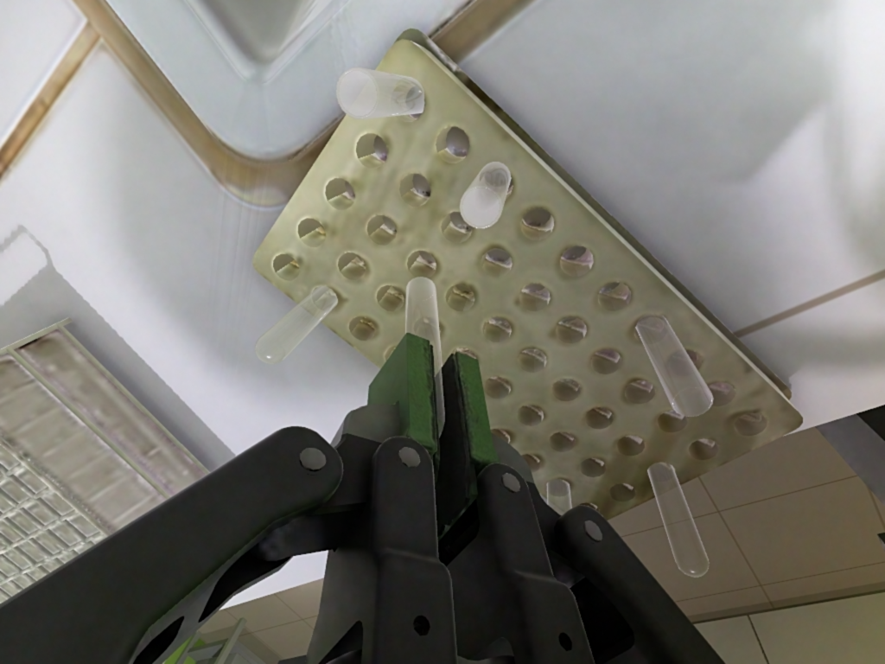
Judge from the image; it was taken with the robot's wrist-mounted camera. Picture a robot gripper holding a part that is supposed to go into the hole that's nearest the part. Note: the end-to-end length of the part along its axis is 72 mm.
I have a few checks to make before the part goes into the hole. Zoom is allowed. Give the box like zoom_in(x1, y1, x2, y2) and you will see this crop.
zoom_in(360, 220, 490, 350)
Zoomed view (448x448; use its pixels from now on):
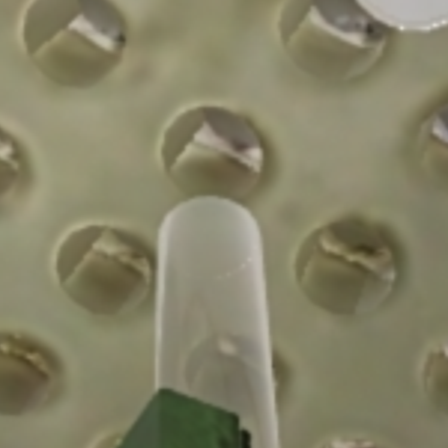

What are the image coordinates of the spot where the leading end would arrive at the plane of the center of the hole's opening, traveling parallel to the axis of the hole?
[238, 189]

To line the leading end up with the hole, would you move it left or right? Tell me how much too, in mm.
3 mm left

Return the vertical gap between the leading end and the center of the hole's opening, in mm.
16

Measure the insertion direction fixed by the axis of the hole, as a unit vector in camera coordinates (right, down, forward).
[0.18, -0.46, 0.87]

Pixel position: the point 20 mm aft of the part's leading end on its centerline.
[212, 342]

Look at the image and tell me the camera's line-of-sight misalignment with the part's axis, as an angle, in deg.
31.6

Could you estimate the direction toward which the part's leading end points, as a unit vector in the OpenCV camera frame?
[-0.06, -0.60, 0.80]

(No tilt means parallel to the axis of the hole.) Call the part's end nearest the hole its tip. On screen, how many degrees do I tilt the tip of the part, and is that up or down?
9.5°, down

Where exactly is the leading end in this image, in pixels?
[209, 238]

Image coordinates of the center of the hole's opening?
[211, 155]

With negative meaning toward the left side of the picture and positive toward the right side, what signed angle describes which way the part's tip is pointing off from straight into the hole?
-13.4°

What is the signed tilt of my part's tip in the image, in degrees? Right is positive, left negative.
-13.4°

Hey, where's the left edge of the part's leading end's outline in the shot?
[157, 241]

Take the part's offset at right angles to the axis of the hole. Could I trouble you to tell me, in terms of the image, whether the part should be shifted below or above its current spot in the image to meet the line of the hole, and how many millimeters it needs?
Above, 4 mm

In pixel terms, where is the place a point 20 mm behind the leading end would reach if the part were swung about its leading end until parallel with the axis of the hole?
[164, 313]

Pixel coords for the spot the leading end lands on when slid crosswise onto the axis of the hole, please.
[179, 202]
